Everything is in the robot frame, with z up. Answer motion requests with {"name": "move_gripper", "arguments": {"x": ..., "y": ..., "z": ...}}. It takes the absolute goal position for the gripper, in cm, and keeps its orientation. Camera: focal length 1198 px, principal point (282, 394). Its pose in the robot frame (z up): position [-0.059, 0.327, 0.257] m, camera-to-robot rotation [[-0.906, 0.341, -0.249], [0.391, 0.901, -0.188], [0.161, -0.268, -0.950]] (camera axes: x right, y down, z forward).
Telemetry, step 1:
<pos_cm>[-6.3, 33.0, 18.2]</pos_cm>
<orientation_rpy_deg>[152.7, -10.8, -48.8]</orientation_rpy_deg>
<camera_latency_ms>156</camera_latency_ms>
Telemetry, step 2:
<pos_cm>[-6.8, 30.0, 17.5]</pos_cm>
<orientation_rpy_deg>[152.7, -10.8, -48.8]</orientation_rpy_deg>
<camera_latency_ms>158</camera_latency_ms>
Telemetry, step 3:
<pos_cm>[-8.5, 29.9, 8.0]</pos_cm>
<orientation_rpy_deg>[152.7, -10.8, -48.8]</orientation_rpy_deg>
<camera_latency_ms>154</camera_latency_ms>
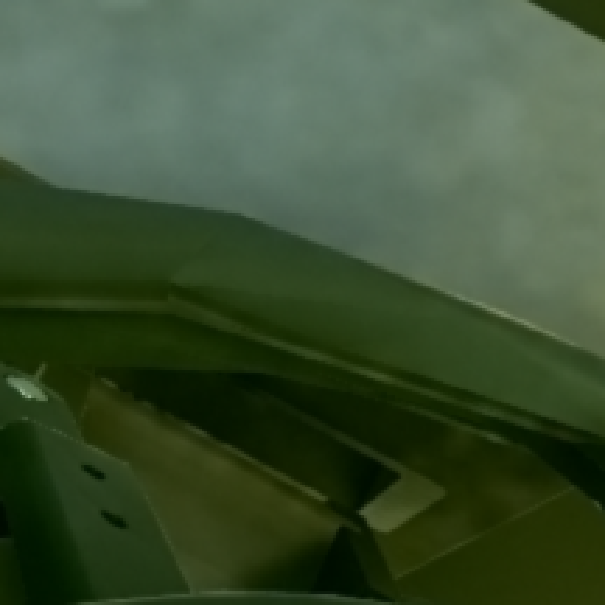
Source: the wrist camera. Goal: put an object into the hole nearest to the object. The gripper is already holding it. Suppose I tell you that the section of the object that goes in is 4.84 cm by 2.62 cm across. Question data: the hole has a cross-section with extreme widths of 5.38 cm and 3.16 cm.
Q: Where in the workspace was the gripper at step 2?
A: [-6.8, 30.0, 17.5]
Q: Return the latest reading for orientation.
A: [152.7, -10.8, -48.8]
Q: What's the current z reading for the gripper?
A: 8.0
